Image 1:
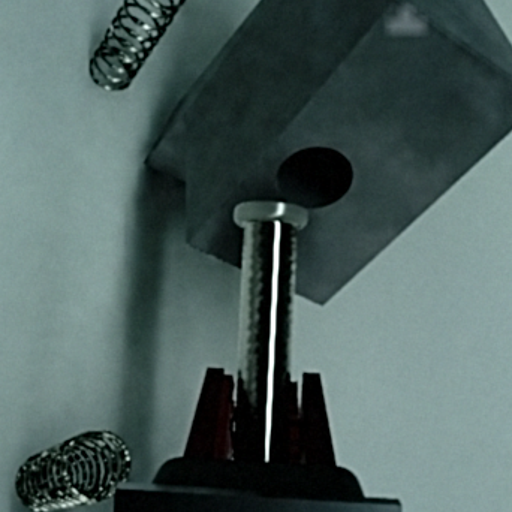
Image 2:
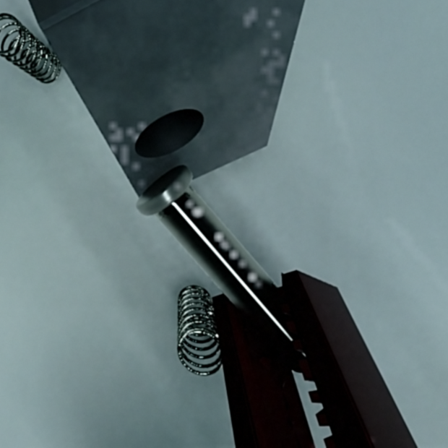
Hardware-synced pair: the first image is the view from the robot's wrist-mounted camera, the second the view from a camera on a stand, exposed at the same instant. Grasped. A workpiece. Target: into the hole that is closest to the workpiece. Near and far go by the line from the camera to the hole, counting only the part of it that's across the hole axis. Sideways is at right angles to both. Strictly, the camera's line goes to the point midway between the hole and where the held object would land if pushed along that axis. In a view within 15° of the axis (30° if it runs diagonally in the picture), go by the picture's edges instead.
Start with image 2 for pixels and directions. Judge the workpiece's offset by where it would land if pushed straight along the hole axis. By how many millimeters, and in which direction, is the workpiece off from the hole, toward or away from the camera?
7 mm away from the camera
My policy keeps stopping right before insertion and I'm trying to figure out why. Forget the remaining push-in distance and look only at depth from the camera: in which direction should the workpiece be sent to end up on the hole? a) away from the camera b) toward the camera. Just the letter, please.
b
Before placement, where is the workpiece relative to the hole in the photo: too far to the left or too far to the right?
It's too far to the left.
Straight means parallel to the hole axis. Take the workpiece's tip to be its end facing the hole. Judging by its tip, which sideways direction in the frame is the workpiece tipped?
Left
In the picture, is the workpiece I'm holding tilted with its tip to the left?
Yes
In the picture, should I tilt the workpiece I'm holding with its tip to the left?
No
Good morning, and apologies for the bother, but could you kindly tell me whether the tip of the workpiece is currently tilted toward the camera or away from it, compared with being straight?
Toward
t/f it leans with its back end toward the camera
false
